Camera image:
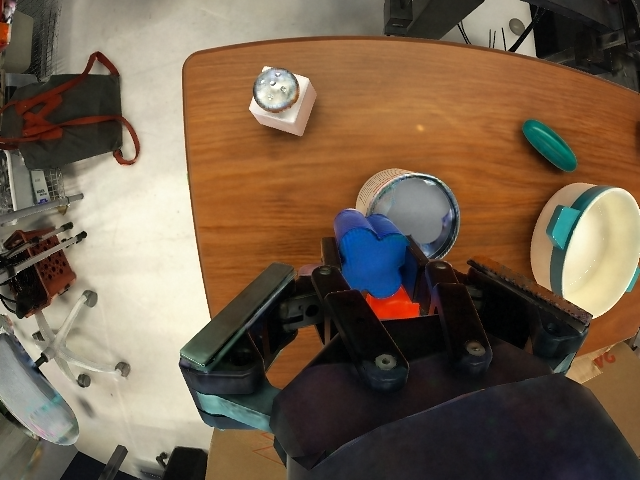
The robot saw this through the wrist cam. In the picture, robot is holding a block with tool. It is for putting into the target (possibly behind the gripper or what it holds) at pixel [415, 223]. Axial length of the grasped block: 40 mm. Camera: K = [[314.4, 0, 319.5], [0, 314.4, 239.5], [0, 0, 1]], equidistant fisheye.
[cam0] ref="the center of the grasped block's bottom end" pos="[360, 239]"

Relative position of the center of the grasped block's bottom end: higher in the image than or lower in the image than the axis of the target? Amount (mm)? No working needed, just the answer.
Lower, 10 mm
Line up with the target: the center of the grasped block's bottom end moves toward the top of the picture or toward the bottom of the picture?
Up
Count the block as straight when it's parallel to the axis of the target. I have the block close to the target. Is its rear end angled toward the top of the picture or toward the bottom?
Bottom
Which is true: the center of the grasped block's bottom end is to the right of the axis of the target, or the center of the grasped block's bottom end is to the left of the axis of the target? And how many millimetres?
Left, 36 mm
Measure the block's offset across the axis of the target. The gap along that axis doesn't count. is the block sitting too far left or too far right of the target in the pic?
too far left
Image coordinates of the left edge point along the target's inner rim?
[370, 223]
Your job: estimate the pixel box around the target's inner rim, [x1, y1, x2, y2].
[370, 178, 455, 266]
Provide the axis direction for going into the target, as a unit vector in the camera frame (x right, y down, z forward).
[0.00, -0.27, 0.96]
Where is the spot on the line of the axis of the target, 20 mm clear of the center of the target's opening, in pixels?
[425, 231]
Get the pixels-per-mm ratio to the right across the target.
1.5
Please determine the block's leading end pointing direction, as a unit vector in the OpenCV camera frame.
[-0.04, -0.32, 0.95]
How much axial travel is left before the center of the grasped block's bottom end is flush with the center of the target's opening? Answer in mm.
3 mm
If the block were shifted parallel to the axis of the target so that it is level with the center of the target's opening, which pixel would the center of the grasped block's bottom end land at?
[359, 238]
